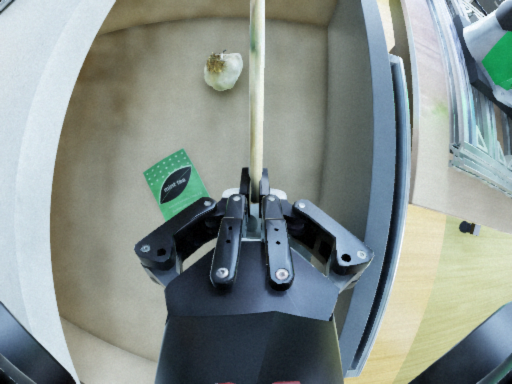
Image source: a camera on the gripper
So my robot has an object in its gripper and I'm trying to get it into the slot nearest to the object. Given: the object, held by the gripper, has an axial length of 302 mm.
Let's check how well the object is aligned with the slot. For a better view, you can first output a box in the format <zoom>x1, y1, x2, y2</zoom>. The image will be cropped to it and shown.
<zoom>160, 80, 360, 280</zoom>
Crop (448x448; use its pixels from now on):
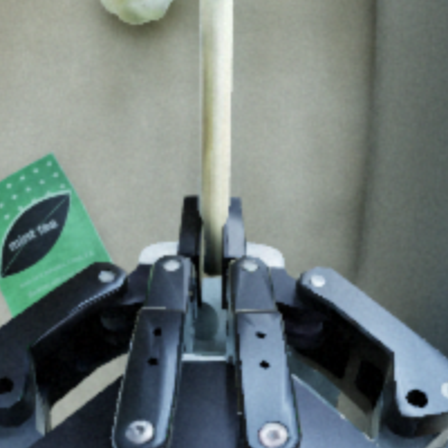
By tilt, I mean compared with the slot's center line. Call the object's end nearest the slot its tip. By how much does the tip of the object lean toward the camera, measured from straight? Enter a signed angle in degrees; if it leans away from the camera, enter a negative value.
8°
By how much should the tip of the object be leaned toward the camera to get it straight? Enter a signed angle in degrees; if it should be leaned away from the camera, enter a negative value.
-8°
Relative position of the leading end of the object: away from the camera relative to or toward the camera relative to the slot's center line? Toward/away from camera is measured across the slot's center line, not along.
away
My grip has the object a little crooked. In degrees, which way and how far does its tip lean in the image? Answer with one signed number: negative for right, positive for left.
-4°
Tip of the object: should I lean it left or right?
Left.
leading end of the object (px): (213, 268)
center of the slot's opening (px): (202, 320)
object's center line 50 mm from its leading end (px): (214, 126)
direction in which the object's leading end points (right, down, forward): [-0.01, 0.95, 0.32]
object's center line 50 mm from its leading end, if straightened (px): (224, 129)
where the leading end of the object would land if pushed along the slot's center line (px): (209, 314)
